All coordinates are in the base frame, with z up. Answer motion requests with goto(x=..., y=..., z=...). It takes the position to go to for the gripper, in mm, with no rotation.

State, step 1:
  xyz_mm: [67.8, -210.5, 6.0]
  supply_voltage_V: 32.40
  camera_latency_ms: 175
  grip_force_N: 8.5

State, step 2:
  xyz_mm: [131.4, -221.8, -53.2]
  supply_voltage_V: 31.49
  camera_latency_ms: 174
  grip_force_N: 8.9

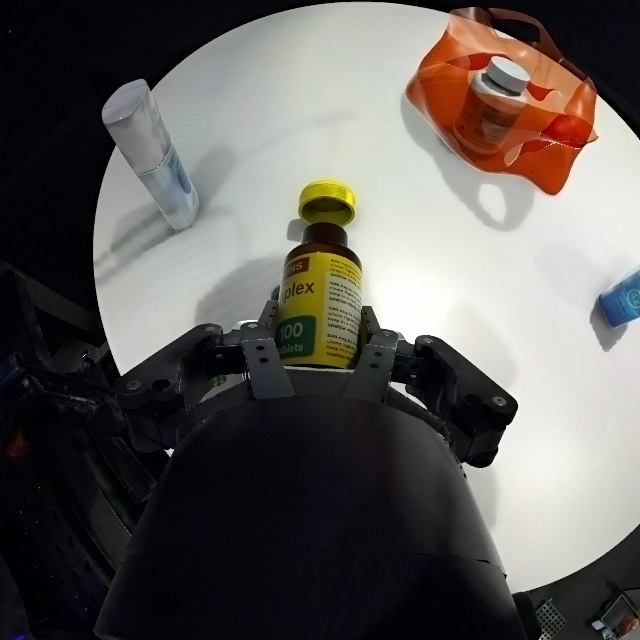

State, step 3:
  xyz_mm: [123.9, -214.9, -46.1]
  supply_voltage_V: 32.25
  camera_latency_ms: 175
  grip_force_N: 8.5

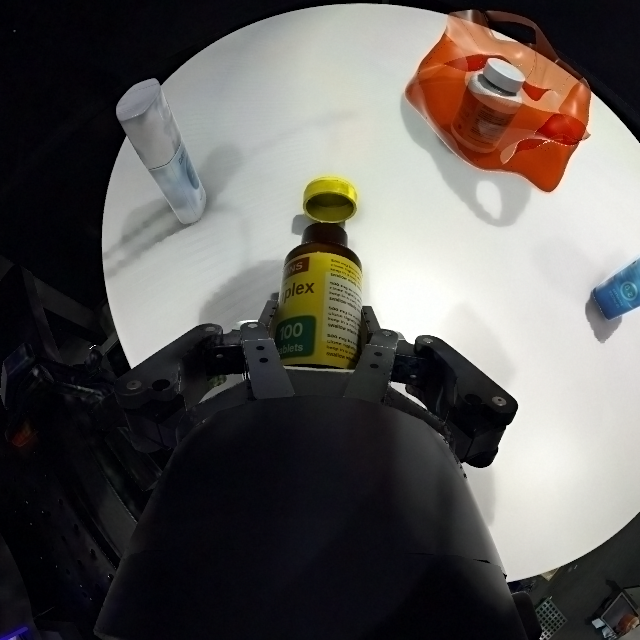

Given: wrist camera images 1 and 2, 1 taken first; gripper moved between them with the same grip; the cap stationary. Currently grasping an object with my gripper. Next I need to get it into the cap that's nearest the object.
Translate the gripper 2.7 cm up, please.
goto(x=123.9, y=-214.9, z=-19.1)
